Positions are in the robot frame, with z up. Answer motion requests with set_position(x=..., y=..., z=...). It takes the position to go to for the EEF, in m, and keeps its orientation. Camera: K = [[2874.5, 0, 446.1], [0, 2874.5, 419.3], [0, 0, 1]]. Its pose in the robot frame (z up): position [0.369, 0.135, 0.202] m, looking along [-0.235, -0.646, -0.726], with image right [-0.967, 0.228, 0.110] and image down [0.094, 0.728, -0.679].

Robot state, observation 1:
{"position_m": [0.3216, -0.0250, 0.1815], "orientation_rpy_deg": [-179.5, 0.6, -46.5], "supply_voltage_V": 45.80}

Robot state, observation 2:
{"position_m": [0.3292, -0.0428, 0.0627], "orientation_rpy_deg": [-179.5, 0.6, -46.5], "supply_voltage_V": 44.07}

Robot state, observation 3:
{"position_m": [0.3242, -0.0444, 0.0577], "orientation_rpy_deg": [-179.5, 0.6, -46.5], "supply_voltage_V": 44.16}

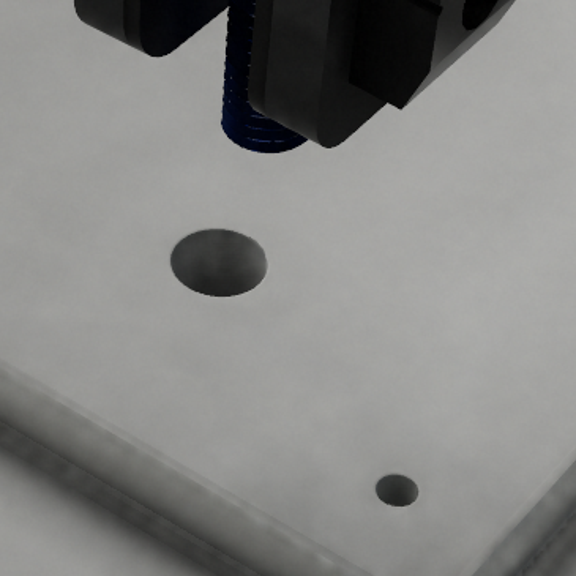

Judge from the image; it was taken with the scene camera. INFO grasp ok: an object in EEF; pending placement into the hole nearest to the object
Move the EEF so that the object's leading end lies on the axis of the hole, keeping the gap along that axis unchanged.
set_position(x=0.3253, y=-0.0545, z=0.0577)

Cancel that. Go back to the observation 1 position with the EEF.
set_position(x=0.3216, y=-0.0250, z=0.1815)

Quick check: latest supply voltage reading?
44.16 V
